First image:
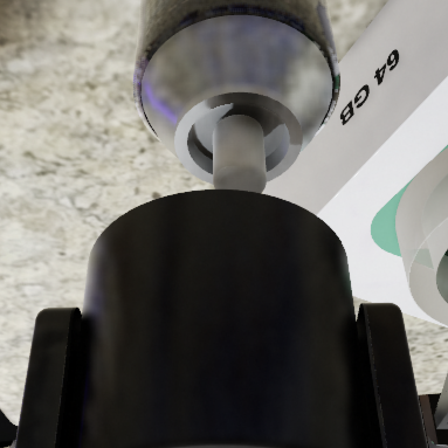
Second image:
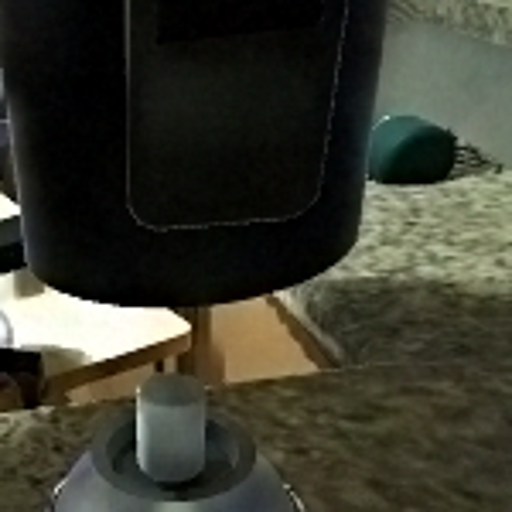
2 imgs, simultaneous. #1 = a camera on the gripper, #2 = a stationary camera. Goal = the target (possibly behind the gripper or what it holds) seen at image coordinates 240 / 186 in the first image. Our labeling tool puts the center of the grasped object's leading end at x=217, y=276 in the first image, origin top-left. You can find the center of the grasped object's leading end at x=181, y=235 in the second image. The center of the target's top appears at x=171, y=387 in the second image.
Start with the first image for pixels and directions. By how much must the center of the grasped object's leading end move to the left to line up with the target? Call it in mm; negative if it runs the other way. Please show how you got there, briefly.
Leading end at x=217, y=276, target at x=240, y=186
Gap along the axis ≈ 26.7 mm
Pushed straight on, it lands at x=216, y=180
Its miss has a component of 23.2 px to the left
Scale that way ≈ 4.52 px/mm
Offset = 23.2 / 4.52 = 5.1 mm
Answer: -5.1
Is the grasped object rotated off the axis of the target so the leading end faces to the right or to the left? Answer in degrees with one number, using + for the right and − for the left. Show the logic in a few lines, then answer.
Leading end at x=217, y=276
30 mm back along its center line: x=218, y=414
If it were straight, that would be at x=219, y=413
The difference has a component of 0.9 px to the left
At about 5.73 px/mm, that's 0.9 / 5.73 = 0.2 mm
Its rear end leans asin(0.2 / 30) = 0° that way
Answer: 0
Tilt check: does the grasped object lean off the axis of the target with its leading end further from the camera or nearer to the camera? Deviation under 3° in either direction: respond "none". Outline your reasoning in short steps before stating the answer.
If it were straight, the grasped object would be seen about 53° from end-on
It's seen about 53° from end-on
Its rear end leans 53 - 53 = 0°
Answer: none
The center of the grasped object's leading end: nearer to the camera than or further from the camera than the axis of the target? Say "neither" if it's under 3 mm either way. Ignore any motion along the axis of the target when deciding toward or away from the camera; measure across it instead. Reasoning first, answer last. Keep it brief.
The first image: leading end at x=217, y=276, target at x=240, y=186
The second image: leading end at x=181, y=235, target at x=171, y=387
Let g be the gap along the axis, d the offset away from the first image's camera, and s the offset to the right in the first image
s ≈ -5.1 mm
In the first image it looks 17.7 mm out along the axis: 0.72 g + 0.7 d + 0.01 s = 17.7
In the second image it looks 1.4 mm across the axis (right is positive): -0.99 d + 0.11 s = 1.4
Solving: g = 26.6 mm, d = -2.0 mm
Answer: neither
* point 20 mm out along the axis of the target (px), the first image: x=242, y=256
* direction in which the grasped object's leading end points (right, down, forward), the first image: [0.00, -0.79, 0.61]
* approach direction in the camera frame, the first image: [0.00, -0.78, 0.62]
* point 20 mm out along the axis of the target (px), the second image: x=171, y=287
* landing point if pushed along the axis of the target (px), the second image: x=179, y=371
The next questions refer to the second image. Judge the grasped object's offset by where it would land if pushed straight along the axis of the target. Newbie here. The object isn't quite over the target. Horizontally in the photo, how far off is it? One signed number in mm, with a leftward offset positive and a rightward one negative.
-1.4 mm
